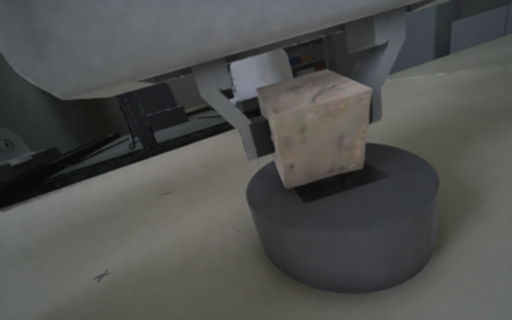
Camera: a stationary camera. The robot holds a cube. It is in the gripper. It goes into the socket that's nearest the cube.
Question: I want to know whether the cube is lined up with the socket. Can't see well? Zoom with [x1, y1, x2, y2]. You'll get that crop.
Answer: [250, 60, 460, 270]
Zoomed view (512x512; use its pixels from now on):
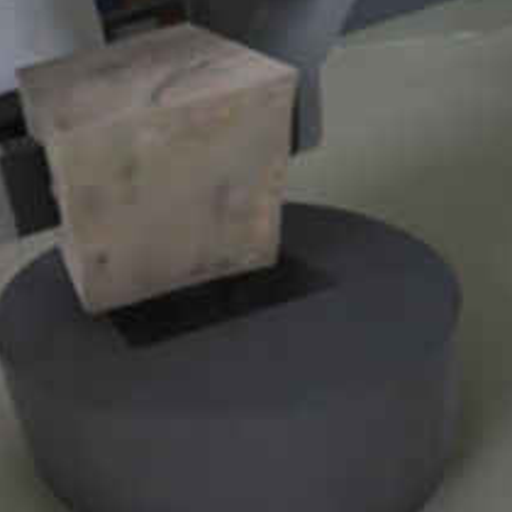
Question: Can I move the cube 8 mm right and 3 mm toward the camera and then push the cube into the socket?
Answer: No. Tilt the cube's back end 5° left and 14° away from the camera, pivoting on its leading end. Twist it 3° counterclockwise, as seen from its back end. Then make that move, and guide it straight in.
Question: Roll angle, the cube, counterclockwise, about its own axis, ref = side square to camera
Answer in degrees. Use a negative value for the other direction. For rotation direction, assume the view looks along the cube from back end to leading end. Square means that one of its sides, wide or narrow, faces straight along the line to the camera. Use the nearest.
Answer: 19
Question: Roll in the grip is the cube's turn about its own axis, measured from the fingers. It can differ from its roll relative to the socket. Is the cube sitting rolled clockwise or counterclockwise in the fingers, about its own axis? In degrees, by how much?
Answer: Clockwise, 2°
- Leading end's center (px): (145, 237)
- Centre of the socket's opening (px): (186, 273)
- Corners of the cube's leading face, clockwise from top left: (46, 216), (189, 177), (277, 265), (87, 318)
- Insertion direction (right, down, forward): [0.25, 0.90, 0.34]
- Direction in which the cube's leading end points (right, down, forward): [0.22, 0.79, 0.58]
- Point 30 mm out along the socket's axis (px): (167, 147)
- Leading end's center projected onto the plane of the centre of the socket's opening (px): (151, 271)
